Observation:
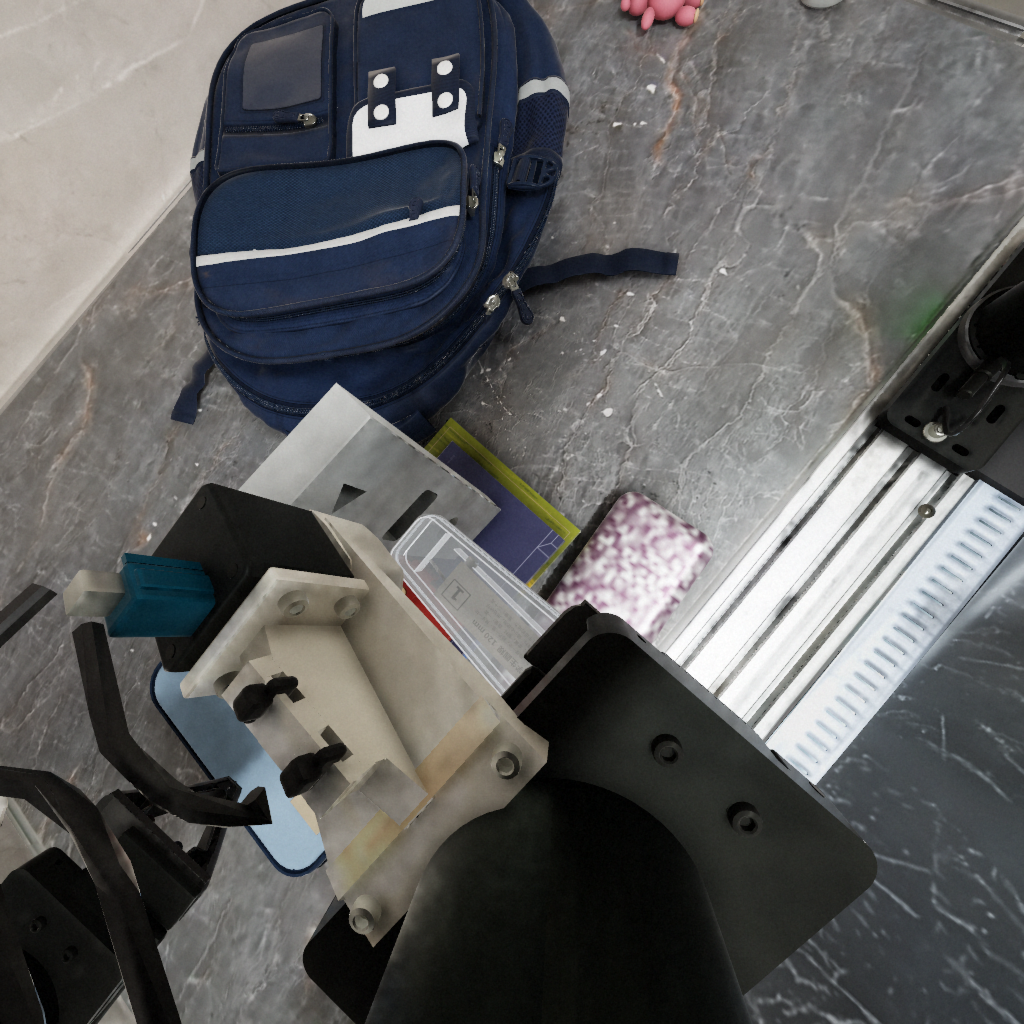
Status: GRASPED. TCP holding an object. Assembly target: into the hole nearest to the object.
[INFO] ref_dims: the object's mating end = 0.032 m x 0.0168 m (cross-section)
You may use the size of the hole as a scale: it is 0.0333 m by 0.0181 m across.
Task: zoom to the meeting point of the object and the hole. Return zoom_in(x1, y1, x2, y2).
zoom_in(260, 430, 550, 720)
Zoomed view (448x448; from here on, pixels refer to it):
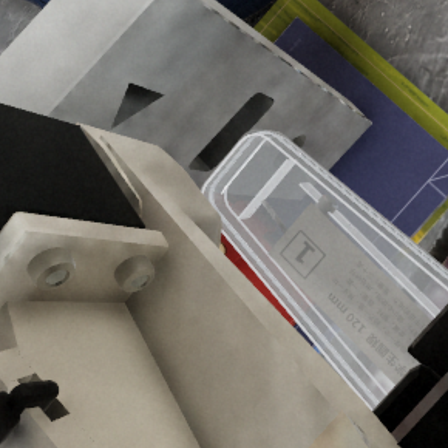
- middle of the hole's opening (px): (232, 133)
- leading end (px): (232, 159)
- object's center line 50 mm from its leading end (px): (347, 275)
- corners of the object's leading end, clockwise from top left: (246, 125), (269, 128), (218, 190), (192, 192)
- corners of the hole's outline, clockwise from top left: (257, 90), (277, 100), (210, 172), (185, 168)
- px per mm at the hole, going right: 3.1
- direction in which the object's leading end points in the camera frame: [-0.72, -0.66, 0.22]
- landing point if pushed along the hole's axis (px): (209, 135)
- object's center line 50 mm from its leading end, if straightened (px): (346, 277)
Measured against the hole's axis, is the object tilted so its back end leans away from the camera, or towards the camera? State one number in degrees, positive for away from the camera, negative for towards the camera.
0
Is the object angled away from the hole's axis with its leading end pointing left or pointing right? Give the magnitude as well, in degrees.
left, 1°
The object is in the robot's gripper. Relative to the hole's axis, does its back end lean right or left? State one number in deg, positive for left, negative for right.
-1
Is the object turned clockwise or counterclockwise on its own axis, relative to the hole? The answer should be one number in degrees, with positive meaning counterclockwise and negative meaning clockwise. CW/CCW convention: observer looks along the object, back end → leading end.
7
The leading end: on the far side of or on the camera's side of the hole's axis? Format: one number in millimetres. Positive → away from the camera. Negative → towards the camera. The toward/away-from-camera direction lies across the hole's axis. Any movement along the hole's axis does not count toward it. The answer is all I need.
-11.3
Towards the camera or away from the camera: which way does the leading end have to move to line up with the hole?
away
